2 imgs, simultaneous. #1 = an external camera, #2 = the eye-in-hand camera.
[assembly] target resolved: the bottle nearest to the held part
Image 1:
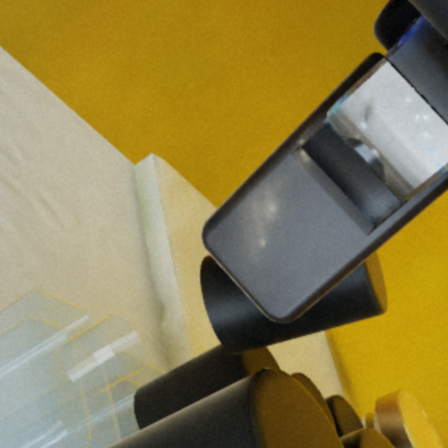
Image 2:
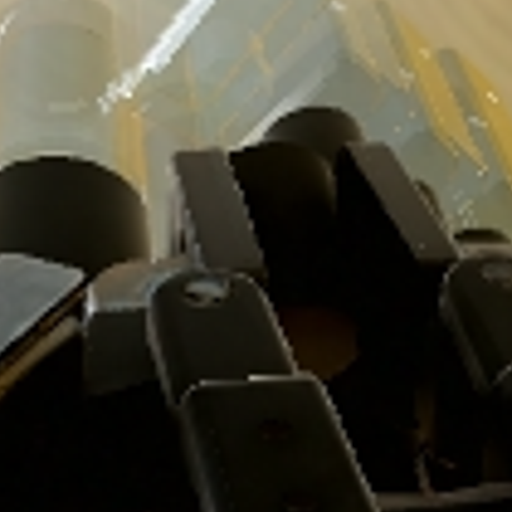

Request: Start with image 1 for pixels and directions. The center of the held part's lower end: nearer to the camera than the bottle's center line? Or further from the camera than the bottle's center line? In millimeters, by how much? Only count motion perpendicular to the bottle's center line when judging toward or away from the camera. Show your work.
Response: Image 1: leading end at (222, 305), bottle at (125, 342)
Image 2: leading end at (265, 188), bottle at (231, 92)
Let g be the gap along the axis, d the offset away from image 1's camera, and s the offset downward in image 1
s ≈ 3.1 mm
In image 1 it looks 19.2 mm out along the axis: 0.88 g + 0.48 d - 0.01 s = 19.2
In image 2 it looks 2.1 mm across the axis (right is positive): 0.97 d - 0.24 s = 2.1
Solving: g = 20.3 mm, d = 2.9 mm
Final answer: Further, 2.9 mm
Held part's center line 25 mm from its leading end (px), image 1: (357, 263)
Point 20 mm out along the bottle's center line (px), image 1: (208, 294)
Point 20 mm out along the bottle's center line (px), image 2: (246, 169)
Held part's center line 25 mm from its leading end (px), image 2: (289, 334)
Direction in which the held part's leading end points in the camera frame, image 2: [0.01, -0.68, 0.73]
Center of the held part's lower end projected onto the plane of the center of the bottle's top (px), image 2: (248, 109)
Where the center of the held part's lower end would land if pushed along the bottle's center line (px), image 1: (139, 352)
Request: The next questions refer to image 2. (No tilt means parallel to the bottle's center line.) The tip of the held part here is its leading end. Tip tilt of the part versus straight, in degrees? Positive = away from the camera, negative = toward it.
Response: -12°
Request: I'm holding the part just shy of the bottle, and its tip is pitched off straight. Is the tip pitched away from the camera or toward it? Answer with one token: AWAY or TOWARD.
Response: TOWARD
